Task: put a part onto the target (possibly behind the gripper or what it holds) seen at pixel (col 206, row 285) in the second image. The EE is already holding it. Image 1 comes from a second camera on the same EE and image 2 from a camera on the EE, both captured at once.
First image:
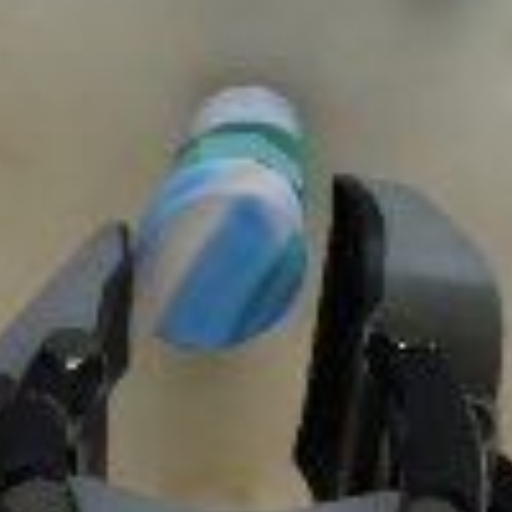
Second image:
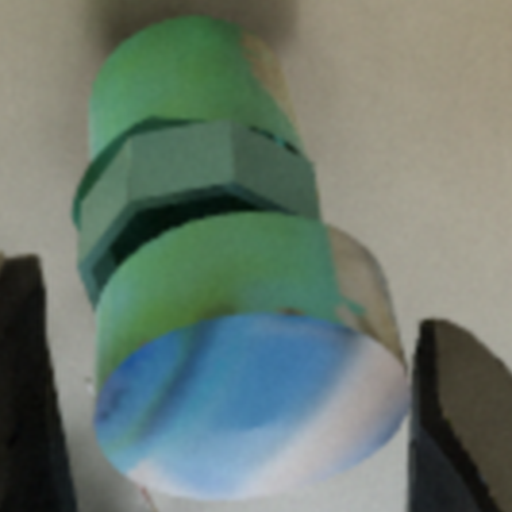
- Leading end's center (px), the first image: (218, 234)
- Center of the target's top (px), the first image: (236, 221)
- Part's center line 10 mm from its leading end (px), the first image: (220, 261)
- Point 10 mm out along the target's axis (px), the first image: (237, 250)
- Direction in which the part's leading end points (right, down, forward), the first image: [-0.01, -0.33, 0.94]
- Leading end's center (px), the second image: (239, 319)
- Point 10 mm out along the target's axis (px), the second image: (209, 353)
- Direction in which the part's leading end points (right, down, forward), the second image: [0.01, -0.81, 0.59]
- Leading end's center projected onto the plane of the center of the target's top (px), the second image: (237, 284)
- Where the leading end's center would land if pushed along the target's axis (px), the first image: (218, 219)
